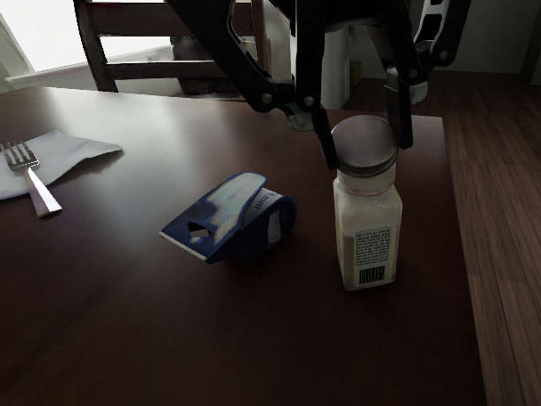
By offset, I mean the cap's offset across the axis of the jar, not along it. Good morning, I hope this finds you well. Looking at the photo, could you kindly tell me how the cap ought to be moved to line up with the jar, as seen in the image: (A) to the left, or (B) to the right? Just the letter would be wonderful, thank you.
B

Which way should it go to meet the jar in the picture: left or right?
Right

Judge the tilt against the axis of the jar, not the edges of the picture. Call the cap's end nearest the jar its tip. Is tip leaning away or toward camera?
away

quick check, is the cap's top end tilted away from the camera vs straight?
no

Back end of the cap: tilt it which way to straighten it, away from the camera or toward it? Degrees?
Away from the camera, 21°
